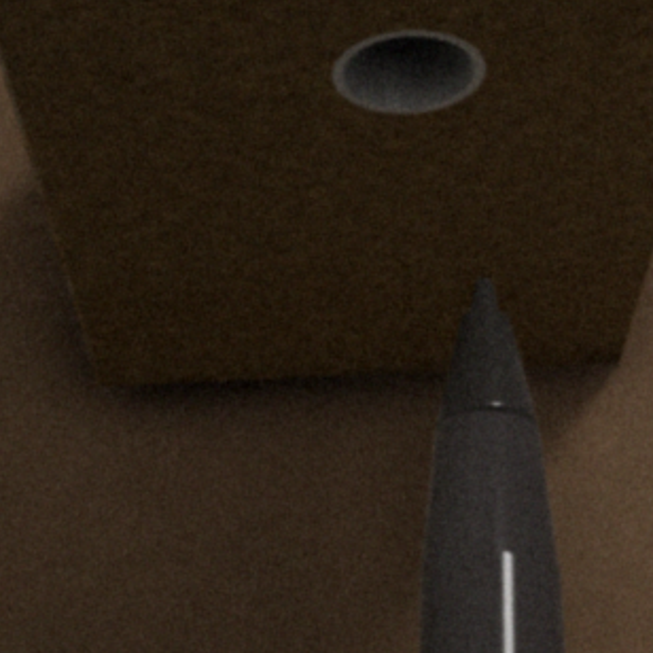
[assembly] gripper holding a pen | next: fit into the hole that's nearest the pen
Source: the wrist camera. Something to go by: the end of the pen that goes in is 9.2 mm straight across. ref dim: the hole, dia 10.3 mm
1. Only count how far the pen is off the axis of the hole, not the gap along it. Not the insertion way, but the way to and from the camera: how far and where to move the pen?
3 mm closer to the camera
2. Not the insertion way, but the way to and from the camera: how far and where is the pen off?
3 mm too far from the camera
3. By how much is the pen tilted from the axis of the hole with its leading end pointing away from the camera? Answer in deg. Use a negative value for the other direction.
5
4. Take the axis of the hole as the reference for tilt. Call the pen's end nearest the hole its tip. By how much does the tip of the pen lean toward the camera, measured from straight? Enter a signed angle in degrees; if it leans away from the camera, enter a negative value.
-5°
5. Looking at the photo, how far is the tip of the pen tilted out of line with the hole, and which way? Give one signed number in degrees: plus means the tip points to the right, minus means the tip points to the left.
3°
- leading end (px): [483, 277]
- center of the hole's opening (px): [408, 73]
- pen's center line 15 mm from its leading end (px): [488, 474]
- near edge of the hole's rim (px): [405, 36]
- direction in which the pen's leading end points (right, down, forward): [-0.01, -0.74, 0.67]
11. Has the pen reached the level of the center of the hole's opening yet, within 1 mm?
no
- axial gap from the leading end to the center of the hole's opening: 16 mm
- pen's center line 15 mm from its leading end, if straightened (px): [500, 481]
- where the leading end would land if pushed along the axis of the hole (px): [468, 91]
